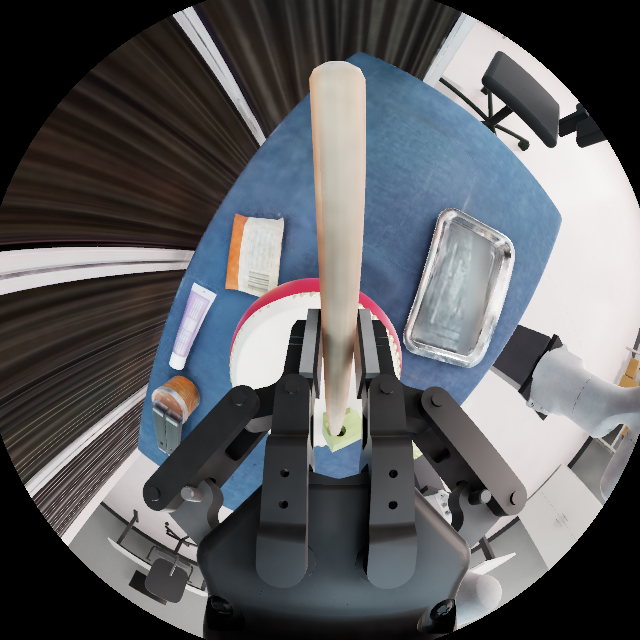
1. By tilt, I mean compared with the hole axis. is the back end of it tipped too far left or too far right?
left

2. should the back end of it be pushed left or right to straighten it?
right

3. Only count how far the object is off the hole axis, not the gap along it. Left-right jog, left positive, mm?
-4 mm

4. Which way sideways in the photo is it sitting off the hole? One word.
left

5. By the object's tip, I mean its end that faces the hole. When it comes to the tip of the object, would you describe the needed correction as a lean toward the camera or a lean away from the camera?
Away

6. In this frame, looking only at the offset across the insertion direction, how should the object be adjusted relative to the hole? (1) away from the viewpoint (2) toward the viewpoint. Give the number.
1

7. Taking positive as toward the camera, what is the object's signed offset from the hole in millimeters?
+3 mm
